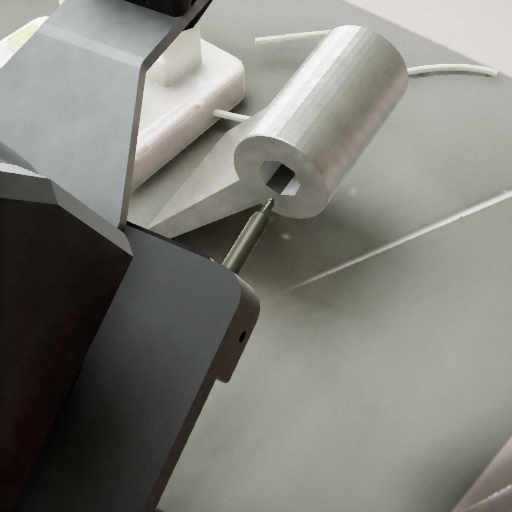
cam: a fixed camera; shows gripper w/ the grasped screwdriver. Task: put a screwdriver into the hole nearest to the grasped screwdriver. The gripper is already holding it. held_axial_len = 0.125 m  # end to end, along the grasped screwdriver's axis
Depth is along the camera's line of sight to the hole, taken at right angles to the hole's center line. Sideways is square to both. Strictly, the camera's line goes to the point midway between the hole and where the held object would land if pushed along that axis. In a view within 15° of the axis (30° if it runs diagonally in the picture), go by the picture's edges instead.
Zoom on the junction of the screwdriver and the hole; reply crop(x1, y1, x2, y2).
crop(160, 100, 350, 290)
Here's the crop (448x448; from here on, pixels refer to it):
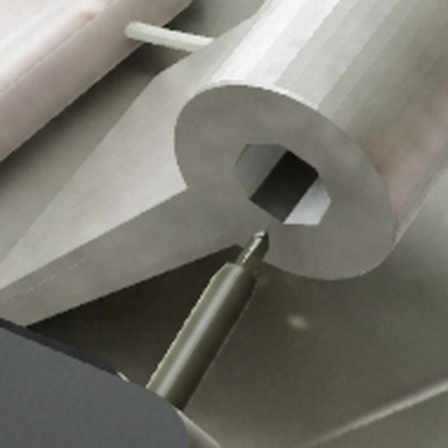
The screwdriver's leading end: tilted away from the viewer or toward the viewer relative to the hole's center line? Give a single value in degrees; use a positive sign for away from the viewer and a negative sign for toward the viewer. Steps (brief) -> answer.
If it were straight, the screwdriver would be seen about 53° from end-on
It's seen about 65° from end-on
Its rear end leans 65 - 53 = 12° away from the viewer, so its leading end points toward the viewer
So: -12
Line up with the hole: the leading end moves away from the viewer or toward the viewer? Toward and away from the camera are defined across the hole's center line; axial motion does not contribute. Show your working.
Leading end at [270, 225], hole at [281, 184]
Gap along the axis ≈ 0.3 mm
Pushed straight in, it lands at [271, 224]
Its miss has a component of 38.0 px away from the viewer
Scale that way ≈ 4.85 px/mm
Offset = 38.0 / 4.85 = 7.8 mm
So: Toward
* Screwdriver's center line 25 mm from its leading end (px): [175, 382]
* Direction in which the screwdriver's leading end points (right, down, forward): [0.48, -0.80, 0.37]
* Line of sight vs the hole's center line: 52 deg
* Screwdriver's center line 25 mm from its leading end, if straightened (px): [172, 356]
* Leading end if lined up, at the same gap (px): [280, 186]
